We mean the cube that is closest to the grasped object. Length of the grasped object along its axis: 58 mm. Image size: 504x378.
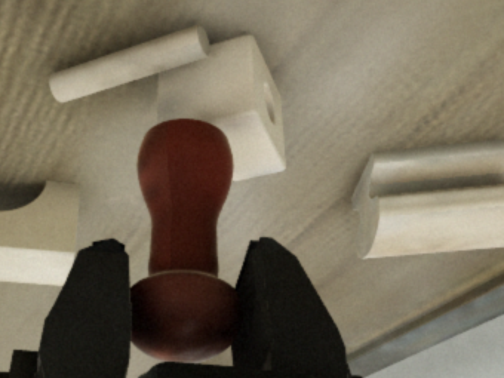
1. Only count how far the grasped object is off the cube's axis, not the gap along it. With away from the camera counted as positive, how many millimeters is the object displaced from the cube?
-15 mm
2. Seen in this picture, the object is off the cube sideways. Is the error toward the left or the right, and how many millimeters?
Toward the left, 10 mm
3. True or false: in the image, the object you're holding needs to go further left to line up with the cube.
False
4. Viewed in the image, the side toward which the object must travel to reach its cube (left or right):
Right
